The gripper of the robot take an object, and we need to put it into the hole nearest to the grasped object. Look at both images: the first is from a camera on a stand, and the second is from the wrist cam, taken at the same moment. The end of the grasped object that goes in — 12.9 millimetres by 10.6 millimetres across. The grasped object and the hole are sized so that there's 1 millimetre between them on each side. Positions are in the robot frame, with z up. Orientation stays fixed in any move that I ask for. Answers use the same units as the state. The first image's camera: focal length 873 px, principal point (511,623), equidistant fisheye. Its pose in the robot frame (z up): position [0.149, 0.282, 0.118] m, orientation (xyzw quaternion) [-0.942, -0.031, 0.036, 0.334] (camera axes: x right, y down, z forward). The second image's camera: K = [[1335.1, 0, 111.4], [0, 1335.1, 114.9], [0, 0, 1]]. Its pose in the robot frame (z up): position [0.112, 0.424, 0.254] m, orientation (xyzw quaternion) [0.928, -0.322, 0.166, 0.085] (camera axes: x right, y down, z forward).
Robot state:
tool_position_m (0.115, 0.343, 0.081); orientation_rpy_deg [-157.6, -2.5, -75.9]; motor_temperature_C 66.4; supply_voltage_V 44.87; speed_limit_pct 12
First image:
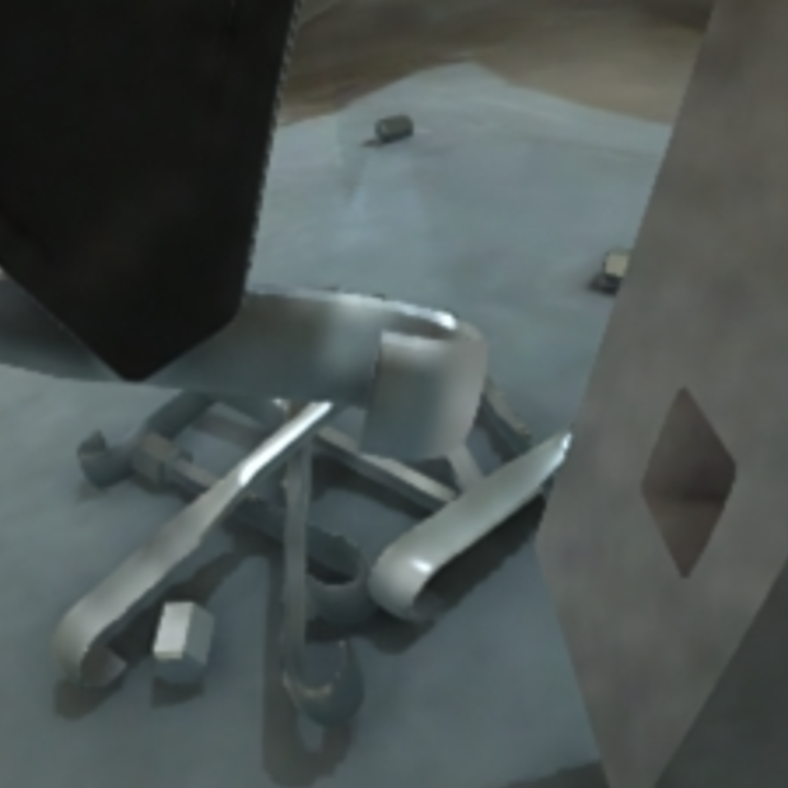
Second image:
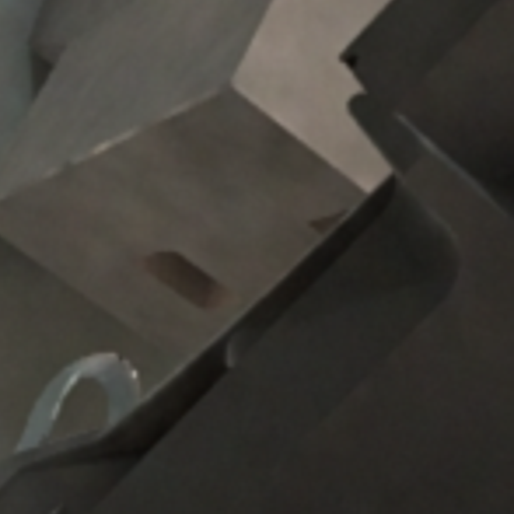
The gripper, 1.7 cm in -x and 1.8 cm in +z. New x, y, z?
(0.098, 0.343, 0.099)

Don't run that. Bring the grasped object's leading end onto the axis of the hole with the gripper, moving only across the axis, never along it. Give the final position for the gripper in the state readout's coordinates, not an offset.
(0.116, 0.337, 0.079)
